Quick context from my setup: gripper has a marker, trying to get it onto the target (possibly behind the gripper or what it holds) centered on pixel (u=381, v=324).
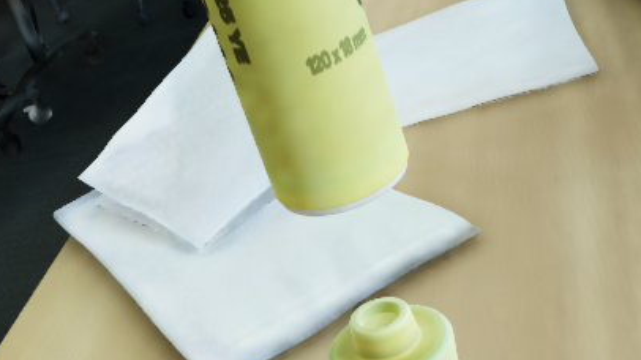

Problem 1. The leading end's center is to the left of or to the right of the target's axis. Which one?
right
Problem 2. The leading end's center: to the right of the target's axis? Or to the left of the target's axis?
right
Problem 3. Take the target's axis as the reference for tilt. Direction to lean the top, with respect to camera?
Away from the camera.
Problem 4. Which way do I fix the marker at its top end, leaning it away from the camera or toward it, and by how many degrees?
Away from the camera, 2°
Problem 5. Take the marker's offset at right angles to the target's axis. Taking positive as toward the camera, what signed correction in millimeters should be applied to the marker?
-0.9 mm
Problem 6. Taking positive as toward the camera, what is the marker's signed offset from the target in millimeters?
+0.9 mm
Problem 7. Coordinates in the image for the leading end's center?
(343, 180)
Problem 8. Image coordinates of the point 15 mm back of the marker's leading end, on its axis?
(309, 81)
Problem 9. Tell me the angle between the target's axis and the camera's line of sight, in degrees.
55°
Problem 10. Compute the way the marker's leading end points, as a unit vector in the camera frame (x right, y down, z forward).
[0.39, 0.78, 0.49]
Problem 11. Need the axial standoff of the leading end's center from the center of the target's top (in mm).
24.8 mm
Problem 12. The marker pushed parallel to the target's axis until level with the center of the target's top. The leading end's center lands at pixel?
(392, 324)
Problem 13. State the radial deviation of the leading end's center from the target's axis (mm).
1.7 mm
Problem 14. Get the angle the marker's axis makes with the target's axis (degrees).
2°
